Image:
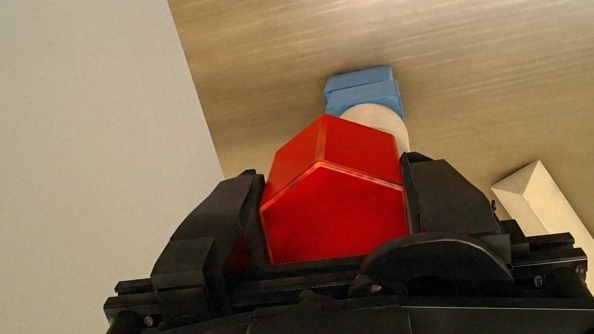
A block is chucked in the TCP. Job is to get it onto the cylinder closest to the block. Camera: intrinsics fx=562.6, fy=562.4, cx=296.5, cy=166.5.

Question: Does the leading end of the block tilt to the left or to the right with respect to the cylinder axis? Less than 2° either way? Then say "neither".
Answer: Left
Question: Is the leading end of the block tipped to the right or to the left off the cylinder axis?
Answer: Left
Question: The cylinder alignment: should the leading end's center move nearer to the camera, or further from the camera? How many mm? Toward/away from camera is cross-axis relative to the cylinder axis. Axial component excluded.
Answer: 1.1 mm further
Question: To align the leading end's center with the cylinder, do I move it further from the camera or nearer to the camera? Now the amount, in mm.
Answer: 1.1 mm further
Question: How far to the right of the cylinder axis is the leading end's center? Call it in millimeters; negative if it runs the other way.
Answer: -9.2
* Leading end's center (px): (338, 174)
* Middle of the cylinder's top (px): (367, 168)
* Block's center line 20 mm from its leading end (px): (336, 202)
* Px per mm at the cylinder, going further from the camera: 2.7
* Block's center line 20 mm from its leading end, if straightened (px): (332, 202)
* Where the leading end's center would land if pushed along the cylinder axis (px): (340, 161)
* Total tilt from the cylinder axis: 3°
